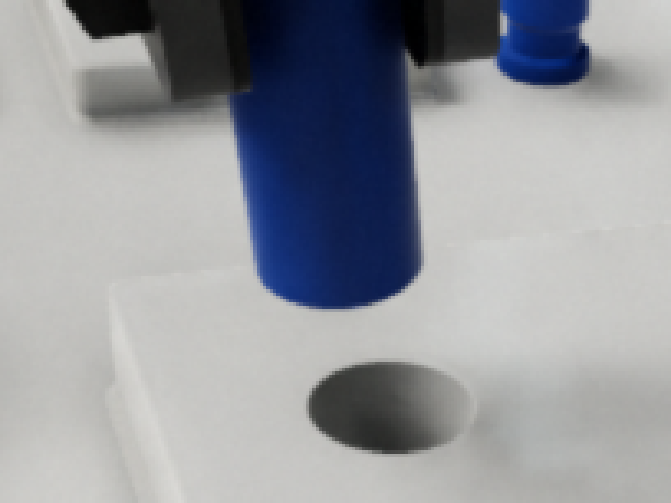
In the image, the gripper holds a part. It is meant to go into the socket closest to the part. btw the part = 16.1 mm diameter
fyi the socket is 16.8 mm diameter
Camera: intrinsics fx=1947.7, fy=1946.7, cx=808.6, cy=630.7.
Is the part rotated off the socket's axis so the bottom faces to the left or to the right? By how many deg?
Right, 4°

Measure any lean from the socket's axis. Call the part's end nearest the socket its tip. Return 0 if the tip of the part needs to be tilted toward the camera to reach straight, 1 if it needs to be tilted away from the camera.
0

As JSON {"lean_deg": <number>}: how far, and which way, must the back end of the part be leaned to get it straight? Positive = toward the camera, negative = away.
{"lean_deg": -5}
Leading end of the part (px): (340, 264)
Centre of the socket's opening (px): (392, 405)
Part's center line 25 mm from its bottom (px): (311, 29)
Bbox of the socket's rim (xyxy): [308, 360, 475, 452]
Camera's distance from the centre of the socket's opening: 20.8 cm
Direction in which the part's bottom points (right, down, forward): [-0.07, 0.70, 0.71]
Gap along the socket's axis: 16.4 mm
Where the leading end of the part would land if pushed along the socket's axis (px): (344, 403)
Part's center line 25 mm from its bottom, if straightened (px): (332, 18)
